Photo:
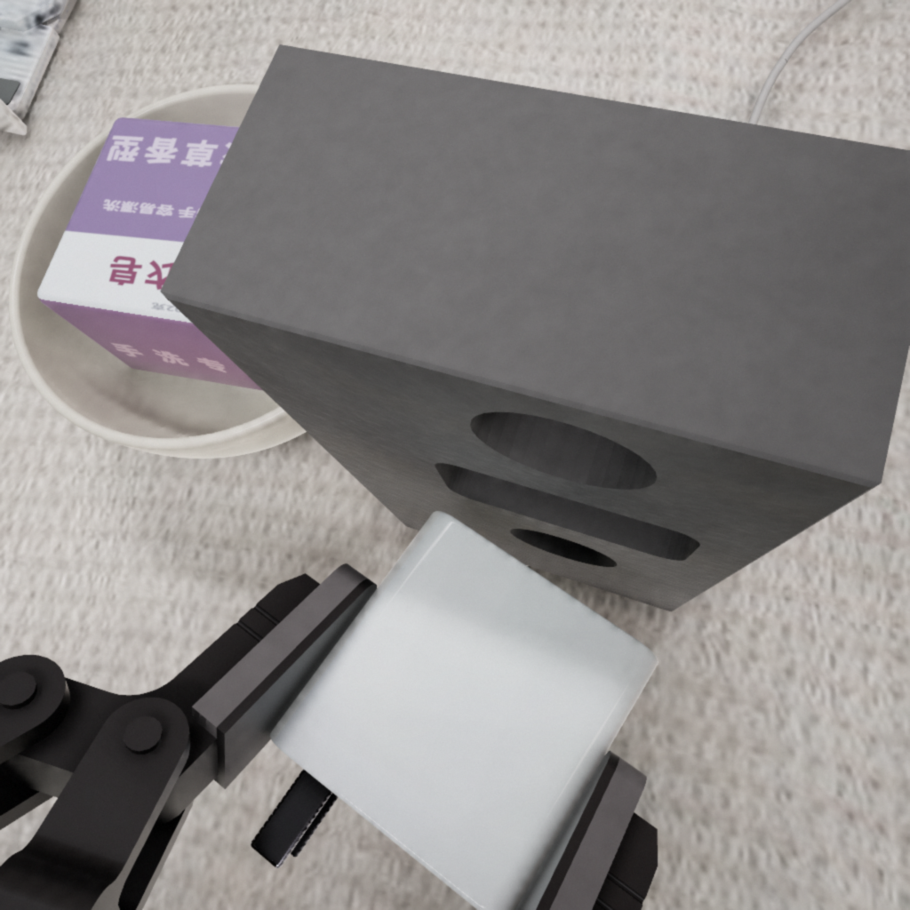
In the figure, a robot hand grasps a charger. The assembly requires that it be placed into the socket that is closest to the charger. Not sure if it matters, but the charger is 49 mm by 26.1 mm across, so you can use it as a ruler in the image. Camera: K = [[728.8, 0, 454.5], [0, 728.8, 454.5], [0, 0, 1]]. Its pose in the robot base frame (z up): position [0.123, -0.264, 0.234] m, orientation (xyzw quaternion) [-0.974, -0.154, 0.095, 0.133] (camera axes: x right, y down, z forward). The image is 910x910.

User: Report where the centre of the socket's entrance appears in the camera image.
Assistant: (561, 513)
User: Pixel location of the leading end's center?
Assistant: (538, 591)
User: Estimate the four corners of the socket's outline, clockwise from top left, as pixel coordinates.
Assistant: (429, 457), (705, 540), (681, 563), (451, 493)
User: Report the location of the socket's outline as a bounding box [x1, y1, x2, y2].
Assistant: [429, 457, 705, 563]
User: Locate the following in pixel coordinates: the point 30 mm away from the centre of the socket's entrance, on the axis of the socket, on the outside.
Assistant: (514, 666)
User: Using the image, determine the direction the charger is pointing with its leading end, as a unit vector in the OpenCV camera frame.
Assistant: [0.57, -0.77, 0.29]
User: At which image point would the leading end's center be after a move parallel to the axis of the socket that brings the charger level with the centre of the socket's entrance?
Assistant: (561, 518)
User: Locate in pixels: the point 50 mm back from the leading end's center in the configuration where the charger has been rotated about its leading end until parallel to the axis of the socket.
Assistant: (455, 859)
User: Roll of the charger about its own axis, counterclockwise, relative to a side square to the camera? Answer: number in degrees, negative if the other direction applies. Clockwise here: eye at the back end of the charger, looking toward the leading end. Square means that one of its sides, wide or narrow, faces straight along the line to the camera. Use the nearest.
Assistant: 2
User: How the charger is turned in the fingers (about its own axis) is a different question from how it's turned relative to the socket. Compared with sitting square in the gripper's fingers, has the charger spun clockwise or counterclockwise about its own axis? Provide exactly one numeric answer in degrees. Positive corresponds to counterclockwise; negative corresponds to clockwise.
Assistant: -2
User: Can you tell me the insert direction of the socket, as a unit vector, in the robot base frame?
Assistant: [0.00, 1.00, 0.00]
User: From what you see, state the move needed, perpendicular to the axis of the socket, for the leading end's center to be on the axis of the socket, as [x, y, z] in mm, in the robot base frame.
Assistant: [0.1, 0.0, 4.8]
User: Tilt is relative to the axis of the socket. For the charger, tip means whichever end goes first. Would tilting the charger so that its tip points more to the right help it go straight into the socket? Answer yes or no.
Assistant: no
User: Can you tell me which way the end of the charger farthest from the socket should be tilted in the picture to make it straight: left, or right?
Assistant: Right
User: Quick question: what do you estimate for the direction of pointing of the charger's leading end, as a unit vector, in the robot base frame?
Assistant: [0.26, 0.96, -0.14]
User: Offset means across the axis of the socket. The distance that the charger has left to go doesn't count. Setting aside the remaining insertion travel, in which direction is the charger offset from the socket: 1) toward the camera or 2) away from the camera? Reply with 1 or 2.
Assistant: 2
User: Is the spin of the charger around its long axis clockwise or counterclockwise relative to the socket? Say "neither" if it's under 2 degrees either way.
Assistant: clockwise
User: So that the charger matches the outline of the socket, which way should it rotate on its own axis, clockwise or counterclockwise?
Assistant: counterclockwise
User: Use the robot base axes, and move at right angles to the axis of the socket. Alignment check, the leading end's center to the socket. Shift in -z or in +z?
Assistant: +z
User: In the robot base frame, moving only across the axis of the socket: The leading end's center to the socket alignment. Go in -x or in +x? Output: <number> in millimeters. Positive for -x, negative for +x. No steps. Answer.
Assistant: 0
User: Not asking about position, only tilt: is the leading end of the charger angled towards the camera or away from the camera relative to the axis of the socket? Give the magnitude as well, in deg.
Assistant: away, 7 degrees
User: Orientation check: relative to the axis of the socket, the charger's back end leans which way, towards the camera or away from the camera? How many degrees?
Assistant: towards, 7 degrees
